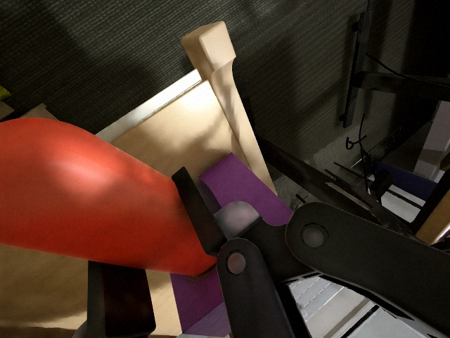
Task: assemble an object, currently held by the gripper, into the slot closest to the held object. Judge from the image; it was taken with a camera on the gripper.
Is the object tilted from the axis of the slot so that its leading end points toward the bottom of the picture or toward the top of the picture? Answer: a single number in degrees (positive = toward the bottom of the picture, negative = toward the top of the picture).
-8
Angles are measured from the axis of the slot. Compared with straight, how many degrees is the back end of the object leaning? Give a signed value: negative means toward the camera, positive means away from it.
-6°
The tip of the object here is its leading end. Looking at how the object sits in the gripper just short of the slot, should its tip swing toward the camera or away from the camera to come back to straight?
Its tip should swing 6° toward the camera.
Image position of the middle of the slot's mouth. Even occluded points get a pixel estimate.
[215, 247]
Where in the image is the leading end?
[211, 246]
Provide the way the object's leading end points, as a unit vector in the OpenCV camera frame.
[0.42, 0.49, 0.76]
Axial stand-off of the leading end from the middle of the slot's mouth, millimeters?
4 mm
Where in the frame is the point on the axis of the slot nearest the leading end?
[212, 245]
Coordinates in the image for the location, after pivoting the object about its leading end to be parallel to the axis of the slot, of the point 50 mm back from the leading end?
[161, 207]
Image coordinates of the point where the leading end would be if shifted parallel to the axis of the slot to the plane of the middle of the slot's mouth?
[214, 248]
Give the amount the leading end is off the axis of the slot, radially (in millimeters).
1 mm
